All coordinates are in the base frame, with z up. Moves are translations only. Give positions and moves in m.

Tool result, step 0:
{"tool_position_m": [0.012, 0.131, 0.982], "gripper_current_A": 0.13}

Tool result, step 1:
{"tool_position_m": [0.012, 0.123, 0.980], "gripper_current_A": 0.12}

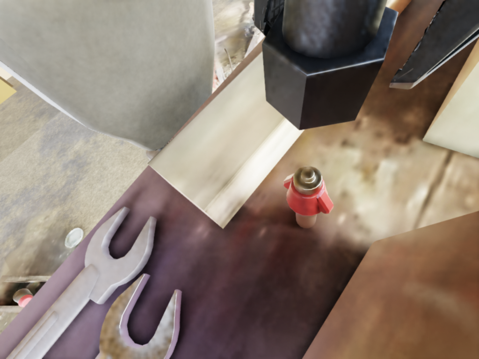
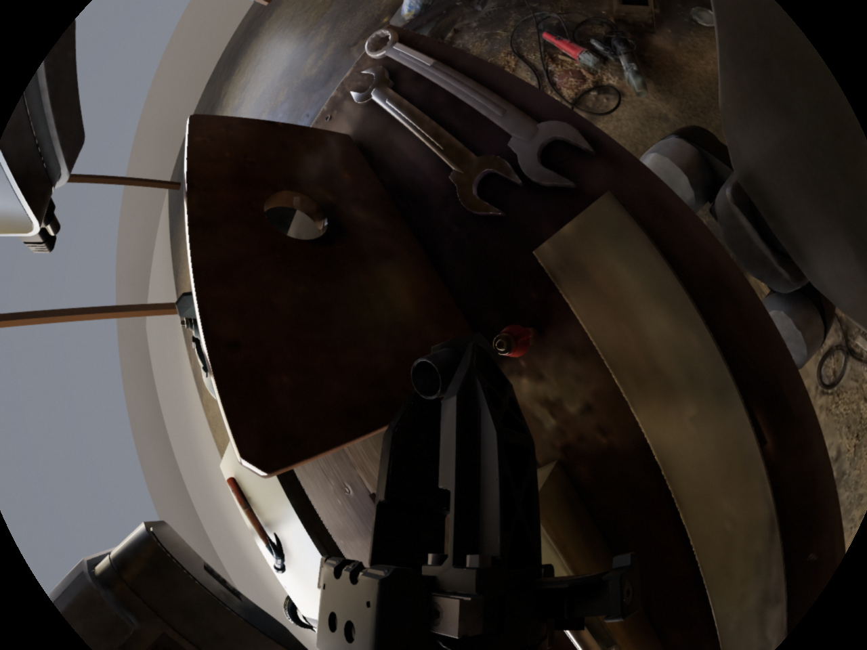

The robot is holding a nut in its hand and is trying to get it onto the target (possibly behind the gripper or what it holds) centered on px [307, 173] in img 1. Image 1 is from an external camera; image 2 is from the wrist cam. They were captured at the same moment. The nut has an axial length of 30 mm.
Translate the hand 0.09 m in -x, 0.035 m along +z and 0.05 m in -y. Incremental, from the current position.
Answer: [-0.090, -0.050, 0.035]
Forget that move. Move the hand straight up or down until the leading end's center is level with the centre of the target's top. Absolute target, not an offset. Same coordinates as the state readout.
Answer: [0.012, 0.123, 0.947]
